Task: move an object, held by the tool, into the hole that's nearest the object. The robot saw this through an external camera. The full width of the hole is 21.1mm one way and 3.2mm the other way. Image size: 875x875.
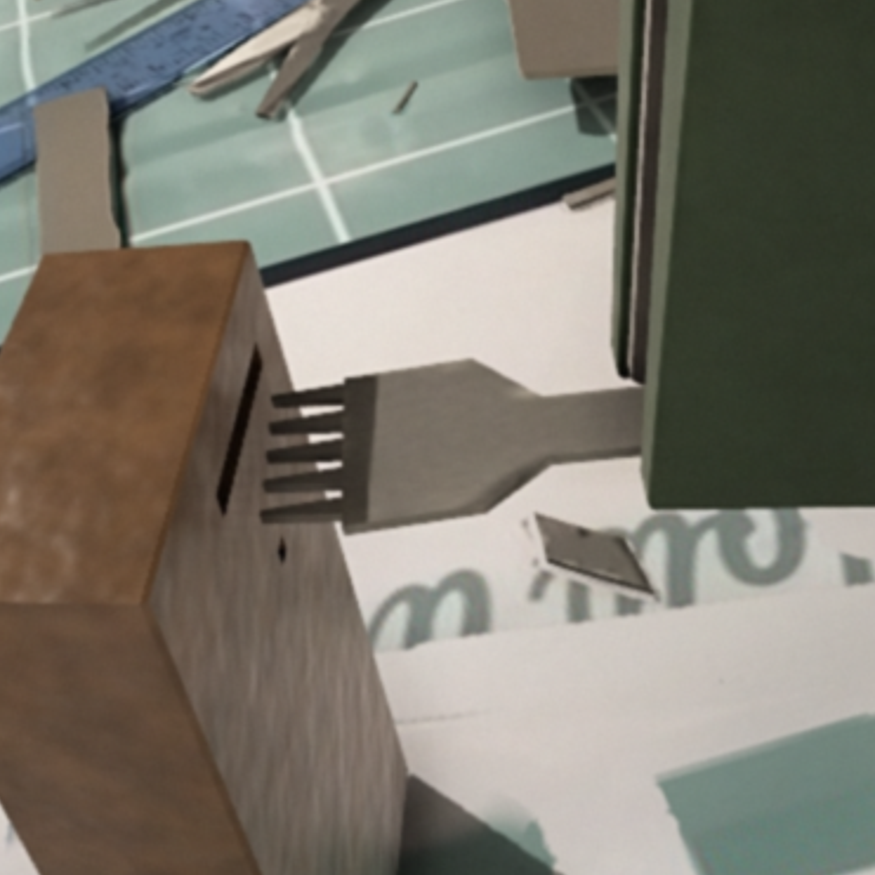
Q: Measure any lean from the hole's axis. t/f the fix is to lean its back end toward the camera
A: true
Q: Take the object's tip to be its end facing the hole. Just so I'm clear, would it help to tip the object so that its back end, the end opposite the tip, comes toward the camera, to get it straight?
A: Yes
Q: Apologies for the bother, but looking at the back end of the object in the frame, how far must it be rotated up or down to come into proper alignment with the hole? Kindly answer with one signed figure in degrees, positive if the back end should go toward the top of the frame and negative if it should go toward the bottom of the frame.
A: -5°
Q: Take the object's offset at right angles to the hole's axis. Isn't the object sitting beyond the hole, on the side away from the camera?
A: Yes
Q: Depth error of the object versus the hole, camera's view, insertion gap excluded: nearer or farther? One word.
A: farther
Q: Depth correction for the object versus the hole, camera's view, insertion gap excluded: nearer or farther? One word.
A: nearer
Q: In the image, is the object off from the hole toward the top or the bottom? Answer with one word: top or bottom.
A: bottom
